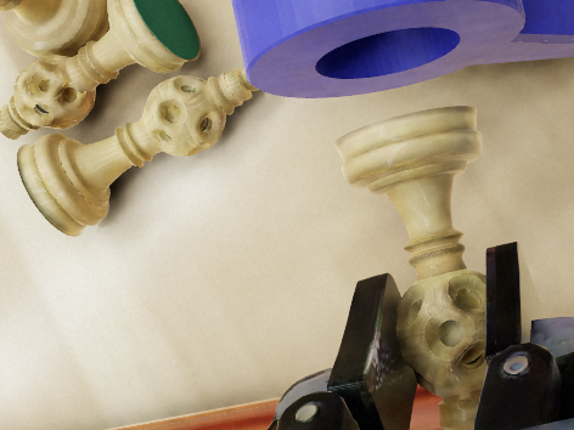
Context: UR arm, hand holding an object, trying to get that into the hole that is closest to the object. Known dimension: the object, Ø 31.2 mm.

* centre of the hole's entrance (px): [388, 54]
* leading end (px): [405, 128]
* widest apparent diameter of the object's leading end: 147 px
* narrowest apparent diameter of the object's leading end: 26 px
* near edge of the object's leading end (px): [402, 114]
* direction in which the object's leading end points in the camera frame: [-0.24, -0.96, 0.13]
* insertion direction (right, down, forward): [-0.22, -0.96, 0.16]
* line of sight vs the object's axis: 80 degrees
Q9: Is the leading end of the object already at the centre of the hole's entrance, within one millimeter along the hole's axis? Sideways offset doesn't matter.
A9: no
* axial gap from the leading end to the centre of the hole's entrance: 17 mm
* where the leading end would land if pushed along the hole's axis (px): [388, 52]
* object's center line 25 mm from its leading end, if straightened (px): [431, 243]
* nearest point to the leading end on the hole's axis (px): [405, 130]
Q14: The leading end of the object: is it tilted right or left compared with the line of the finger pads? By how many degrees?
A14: 0 degrees
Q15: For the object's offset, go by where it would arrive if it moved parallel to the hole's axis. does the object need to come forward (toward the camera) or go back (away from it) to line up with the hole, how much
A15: back, 2 mm
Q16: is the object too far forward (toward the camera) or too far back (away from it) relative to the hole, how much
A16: too far forward, 2 mm
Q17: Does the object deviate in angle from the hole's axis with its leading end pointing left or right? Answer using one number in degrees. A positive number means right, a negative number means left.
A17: -1
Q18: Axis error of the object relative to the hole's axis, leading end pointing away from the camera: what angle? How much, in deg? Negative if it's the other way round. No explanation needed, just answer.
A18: -2
